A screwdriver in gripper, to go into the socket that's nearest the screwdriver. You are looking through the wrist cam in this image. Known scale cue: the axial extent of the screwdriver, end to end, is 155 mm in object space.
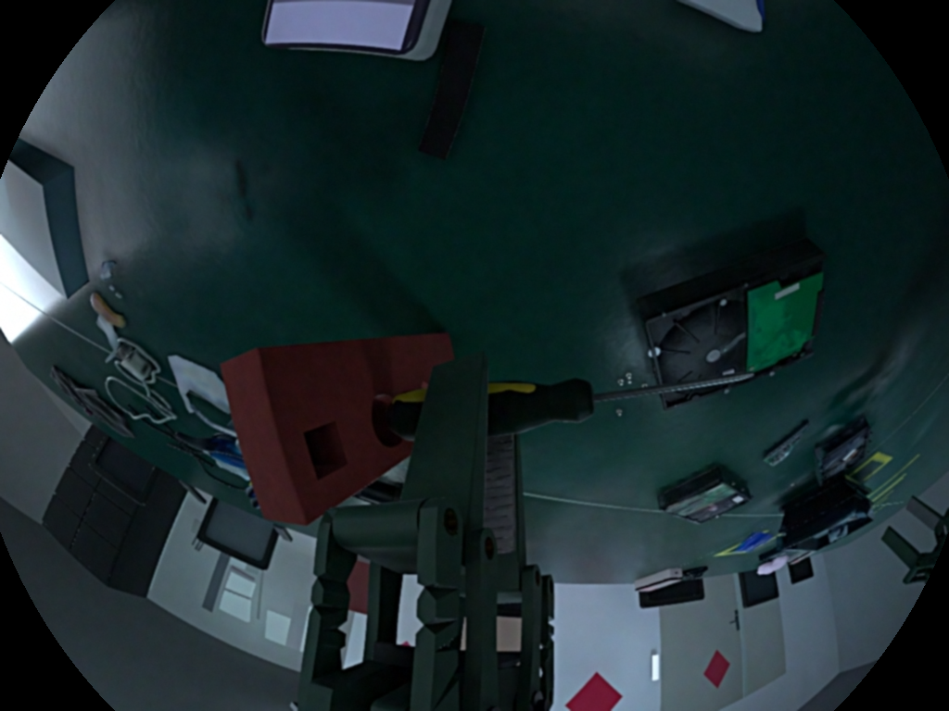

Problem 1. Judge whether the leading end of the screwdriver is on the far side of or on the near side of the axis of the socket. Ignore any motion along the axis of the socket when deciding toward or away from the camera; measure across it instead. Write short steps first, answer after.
Leading end at (392, 416), socket at (388, 421)
Gap along the axis ≈ 1.1 mm
Pushed straight in, it lands at (390, 417)
Its miss has a component of 2.8 px to the far side
Scale that way ≈ 1.19 px/mm
Offset = 2.8 / 1.19 = 2.4 mm
=> far side
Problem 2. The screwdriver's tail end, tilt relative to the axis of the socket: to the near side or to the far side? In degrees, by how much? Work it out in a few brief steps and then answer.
If it were straight, the screwdriver would be seen about 56° from end-on
It's seen about 51° from end-on
Its tail end leans 56 - 51 = 5° to the near side, so its leading end points to the far side
=> 5° to the near side
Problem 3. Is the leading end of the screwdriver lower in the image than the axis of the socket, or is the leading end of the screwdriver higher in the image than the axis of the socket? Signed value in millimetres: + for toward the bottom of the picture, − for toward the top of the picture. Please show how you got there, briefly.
Leading end at (392, 416), socket at (388, 421)
Gap along the axis ≈ 1.1 mm
Pushed straight in, it lands at (390, 417)
Its miss has a component of 3.5 px toward the top of the picture
Scale that way ≈ 2.09 px/mm
Offset = 3.5 / 2.09 = 1.7 mm
=> -1.7
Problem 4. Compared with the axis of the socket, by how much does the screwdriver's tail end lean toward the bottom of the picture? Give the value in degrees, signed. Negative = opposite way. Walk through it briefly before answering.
Leading end at (392, 416)
50 mm back along its center line: (488, 409)
If it were straight, that would be at (490, 400)
The difference has a component of 9.0 px toward the bottom of the picture
At about 2.41 px/mm, that's 9.0 / 2.41 = 3.7 mm
Its tail end leans asin(3.7 / 50) = 4° that way, so its leading end points toward the top of the picture
=> 4
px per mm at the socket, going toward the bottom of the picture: 2.1
